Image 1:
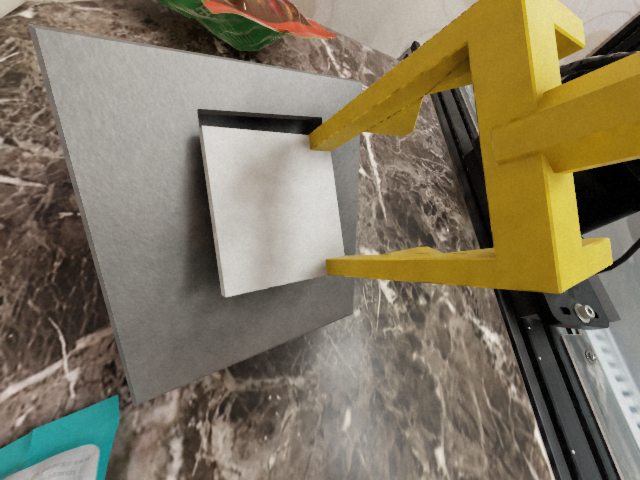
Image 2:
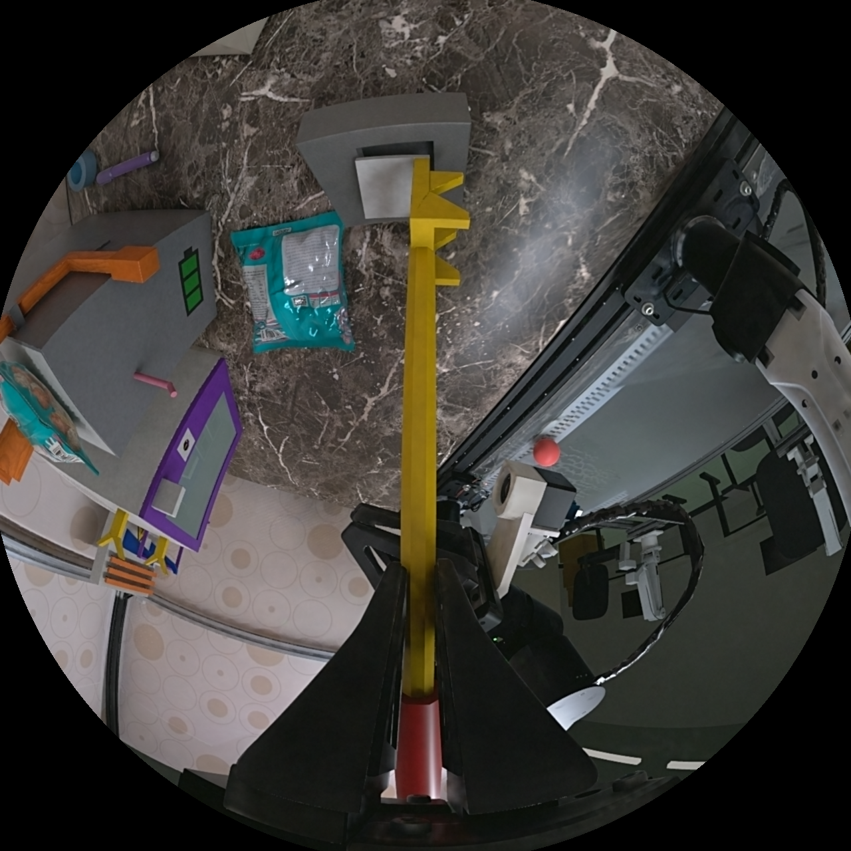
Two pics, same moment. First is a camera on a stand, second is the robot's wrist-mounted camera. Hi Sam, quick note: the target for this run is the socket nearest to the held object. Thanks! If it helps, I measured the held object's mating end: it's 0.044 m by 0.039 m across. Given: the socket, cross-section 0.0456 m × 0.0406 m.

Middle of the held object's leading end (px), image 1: (278, 209)
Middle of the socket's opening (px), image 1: (271, 188)
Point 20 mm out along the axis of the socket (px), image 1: (303, 197)
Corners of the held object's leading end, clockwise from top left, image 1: (198, 131), (322, 141), (340, 270), (221, 296)
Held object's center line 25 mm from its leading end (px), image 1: (321, 191)
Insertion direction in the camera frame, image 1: [-0.57, -0.26, 0.78]
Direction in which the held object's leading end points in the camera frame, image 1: [-0.52, 0.06, 0.85]
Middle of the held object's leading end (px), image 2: (394, 186)
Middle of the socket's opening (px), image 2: (399, 169)
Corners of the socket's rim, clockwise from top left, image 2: (355, 148), (433, 140), (435, 189), (372, 193)
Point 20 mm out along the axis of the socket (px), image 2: (398, 193)
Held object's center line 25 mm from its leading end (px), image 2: (391, 209)
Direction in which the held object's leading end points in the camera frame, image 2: [0.01, -0.98, 0.22]
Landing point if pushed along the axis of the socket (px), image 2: (394, 174)
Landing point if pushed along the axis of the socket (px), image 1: (264, 204)
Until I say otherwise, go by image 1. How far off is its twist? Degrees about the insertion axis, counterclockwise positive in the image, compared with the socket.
-3.4
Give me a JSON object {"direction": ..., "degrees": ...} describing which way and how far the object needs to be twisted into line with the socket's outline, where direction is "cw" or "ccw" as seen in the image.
{"direction": "ccw", "degrees": 3.4}
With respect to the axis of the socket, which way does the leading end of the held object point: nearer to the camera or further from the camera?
Further
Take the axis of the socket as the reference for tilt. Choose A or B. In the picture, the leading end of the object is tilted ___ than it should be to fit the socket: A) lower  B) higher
A
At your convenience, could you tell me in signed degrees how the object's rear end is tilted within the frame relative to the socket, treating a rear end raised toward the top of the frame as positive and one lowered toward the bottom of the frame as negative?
+17.2°
